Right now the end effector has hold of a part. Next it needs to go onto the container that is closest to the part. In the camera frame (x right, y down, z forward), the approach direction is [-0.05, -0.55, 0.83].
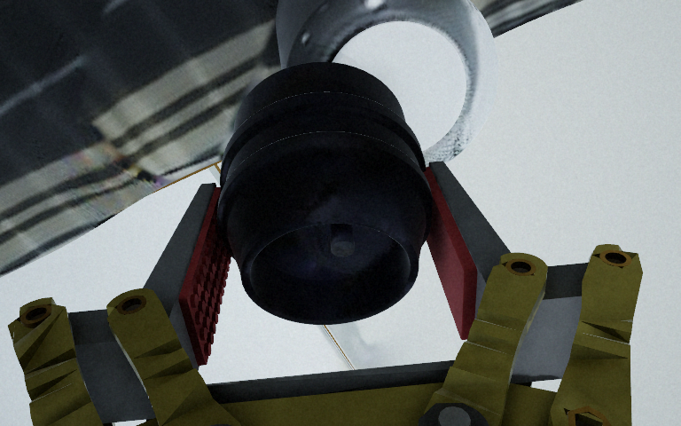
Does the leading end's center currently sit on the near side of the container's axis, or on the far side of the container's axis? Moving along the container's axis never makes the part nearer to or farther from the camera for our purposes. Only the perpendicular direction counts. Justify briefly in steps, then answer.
Leading end at [320, 136], container at [395, 94]
Gap along the axis ≈ 9.4 mm
Pushed straight on, it lands at [320, 125]
Its miss has a component of 16.0 px to the far side
Scale that way ≈ 2.61 px/mm
Offset = 16.0 / 2.61 = 6.1 mm
Final answer: far side
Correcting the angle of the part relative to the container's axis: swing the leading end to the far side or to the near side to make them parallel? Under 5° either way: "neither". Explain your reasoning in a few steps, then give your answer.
If it were straight, the part would be seen about 26° from end-on
It's seen about 39° from end-on
Its rear end leans 39 - 26 = 13° to the far side, so its leading end points to the near side
Final answer: far side
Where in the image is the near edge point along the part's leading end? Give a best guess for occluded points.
[300, 62]
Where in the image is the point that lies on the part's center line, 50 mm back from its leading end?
[328, 247]
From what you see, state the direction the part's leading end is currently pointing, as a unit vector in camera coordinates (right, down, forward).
[-0.07, -0.73, 0.68]
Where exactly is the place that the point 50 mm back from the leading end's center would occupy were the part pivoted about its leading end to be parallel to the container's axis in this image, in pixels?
[323, 217]
